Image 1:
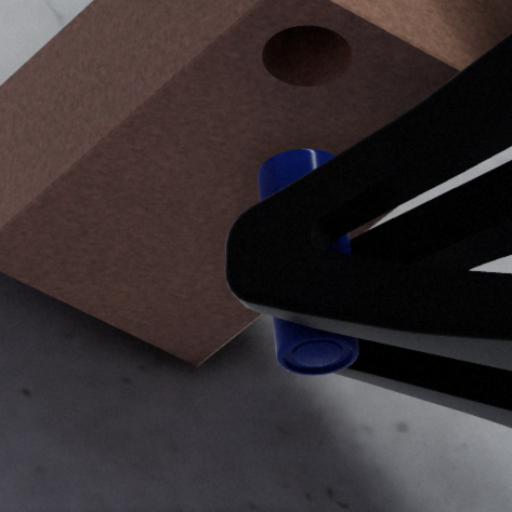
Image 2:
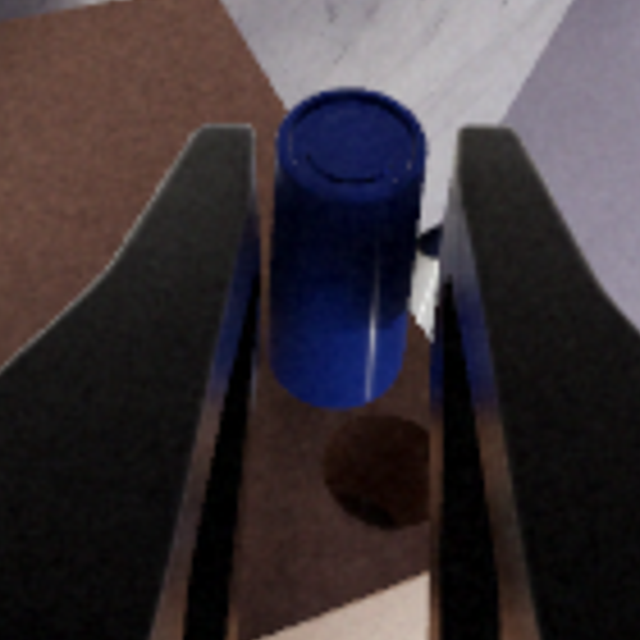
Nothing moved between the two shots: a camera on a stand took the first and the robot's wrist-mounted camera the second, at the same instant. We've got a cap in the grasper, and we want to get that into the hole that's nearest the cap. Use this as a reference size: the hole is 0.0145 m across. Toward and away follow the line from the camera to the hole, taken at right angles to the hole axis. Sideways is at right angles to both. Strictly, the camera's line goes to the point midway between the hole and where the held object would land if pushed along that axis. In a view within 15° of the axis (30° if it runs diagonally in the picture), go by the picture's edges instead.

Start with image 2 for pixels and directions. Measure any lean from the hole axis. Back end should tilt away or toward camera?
away
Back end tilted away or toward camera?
toward
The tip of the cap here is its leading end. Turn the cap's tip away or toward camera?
toward
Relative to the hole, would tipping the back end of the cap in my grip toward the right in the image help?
Yes
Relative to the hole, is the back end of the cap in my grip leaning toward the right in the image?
No
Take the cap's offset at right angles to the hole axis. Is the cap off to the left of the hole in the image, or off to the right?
It's off to the left.
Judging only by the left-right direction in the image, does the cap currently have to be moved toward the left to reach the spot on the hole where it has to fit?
No
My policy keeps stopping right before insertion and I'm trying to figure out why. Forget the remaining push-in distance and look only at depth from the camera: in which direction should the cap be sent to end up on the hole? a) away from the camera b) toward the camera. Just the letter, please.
b
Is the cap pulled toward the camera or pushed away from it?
pushed
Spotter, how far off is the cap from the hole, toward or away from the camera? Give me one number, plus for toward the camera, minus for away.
-1.2 mm
